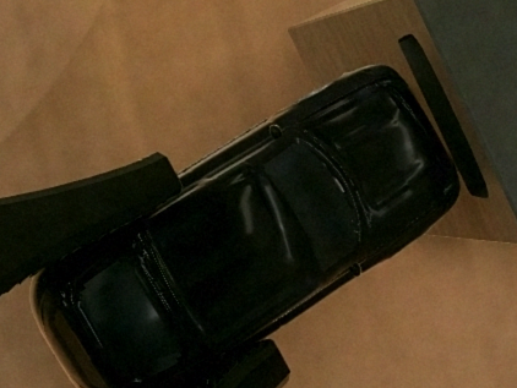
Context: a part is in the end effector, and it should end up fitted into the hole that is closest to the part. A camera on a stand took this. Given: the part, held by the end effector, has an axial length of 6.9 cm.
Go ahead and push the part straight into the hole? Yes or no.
No. Tilt the part's tail end 5° toward the top of the picture and 4° to the far side, pivoting on its leading end. Then push it straight in.
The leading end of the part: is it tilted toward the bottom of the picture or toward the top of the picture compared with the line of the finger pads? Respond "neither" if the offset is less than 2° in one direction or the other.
neither
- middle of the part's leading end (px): [429, 123]
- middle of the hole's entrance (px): [444, 116]
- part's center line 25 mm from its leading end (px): [298, 205]
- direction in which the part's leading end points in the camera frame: [0.81, -0.51, 0.28]
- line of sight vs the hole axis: 76°
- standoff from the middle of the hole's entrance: 3 mm
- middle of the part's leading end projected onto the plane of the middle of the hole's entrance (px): [444, 115]
